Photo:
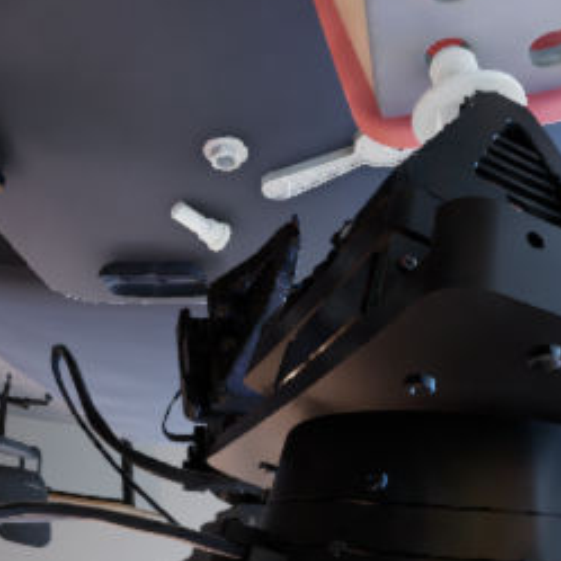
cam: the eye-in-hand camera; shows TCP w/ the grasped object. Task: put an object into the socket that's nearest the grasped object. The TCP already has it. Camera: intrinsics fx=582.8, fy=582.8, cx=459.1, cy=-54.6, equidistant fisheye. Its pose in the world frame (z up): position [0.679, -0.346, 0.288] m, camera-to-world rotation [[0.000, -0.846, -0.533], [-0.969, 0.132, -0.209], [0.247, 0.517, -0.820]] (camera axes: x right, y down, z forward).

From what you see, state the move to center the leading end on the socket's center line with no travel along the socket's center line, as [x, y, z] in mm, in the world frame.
[1.7, 0.7, 0.0]
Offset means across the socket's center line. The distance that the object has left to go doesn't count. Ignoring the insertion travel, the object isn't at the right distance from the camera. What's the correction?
Bring it closer to the camera.
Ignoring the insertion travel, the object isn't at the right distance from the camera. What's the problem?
It's too far from the camera.
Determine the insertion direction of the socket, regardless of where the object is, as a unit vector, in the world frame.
[0.00, 0.00, -1.00]
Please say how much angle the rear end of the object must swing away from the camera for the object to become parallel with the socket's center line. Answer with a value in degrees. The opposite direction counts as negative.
1
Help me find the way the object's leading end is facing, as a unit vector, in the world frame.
[-0.01, 0.00, -1.00]
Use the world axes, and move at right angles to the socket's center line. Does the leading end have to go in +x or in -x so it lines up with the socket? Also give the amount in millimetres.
1.7 mm +x
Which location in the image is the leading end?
[450, 61]
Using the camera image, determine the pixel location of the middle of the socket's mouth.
[448, 56]
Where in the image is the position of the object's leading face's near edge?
[445, 46]
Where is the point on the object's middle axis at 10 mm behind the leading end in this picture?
[458, 82]
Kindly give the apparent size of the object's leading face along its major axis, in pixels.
42
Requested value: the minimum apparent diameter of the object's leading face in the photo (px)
30
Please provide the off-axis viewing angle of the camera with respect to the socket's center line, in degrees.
45
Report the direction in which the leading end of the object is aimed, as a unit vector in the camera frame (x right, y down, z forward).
[-0.24, -0.51, 0.83]
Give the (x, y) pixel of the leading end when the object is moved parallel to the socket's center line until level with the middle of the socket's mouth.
[450, 60]
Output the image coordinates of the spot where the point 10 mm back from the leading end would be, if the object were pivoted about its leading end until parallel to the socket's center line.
[458, 82]
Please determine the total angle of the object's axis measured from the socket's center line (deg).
1
